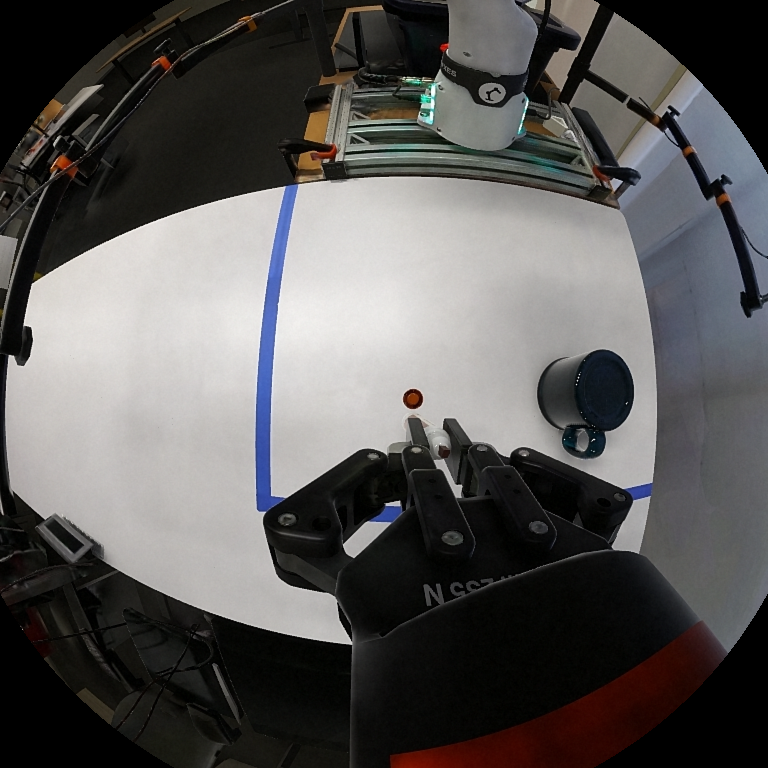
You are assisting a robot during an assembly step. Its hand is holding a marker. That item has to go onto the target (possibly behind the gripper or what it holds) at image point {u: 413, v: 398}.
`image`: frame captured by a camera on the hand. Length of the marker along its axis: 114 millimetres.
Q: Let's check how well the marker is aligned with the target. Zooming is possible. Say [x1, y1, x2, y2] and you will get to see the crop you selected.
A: [360, 370, 460, 470]
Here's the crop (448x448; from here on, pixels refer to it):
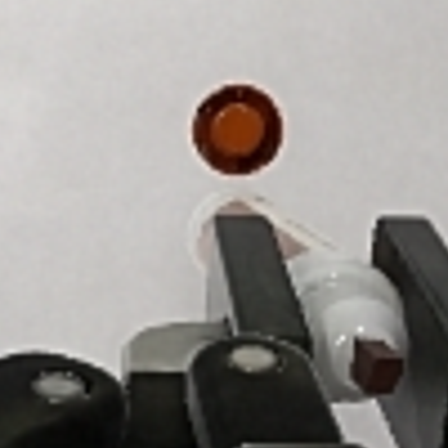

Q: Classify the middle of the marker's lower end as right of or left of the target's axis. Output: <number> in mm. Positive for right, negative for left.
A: -1.4

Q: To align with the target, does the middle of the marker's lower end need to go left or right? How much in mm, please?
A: Right, 1.4 mm

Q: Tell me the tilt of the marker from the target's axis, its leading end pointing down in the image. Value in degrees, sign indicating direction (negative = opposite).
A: -5

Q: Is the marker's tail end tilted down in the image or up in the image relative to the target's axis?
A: Down

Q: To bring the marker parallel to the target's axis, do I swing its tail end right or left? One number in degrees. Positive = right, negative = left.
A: -6

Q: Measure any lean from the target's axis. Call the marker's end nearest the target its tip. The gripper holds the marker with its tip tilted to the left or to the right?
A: The tip is tilted to the left.

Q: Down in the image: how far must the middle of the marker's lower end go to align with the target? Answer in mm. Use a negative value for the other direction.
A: -19.8

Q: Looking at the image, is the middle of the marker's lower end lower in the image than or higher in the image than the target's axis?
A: Lower

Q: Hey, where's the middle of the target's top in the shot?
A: (238, 129)

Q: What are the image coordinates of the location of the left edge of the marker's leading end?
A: (186, 236)

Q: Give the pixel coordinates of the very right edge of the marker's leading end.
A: (281, 234)

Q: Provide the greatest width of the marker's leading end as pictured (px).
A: 96 px

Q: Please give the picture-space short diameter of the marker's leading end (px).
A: 94 px

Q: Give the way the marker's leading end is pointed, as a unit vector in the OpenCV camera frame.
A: [-0.04, 0.00, 1.00]

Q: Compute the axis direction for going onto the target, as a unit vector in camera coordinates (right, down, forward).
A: [0.06, 0.08, 1.00]

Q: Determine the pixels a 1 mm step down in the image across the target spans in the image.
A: 5.2

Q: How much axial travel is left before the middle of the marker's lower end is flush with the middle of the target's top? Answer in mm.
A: Hard to tell when looking along the axis: about 10 to 37 mm. A look from the side would help.

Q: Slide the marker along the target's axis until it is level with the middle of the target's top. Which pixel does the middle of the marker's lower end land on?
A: (231, 231)

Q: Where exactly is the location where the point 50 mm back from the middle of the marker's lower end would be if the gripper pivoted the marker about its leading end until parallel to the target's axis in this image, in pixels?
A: (246, 252)

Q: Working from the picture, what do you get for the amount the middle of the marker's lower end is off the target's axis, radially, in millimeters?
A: 19.9 mm
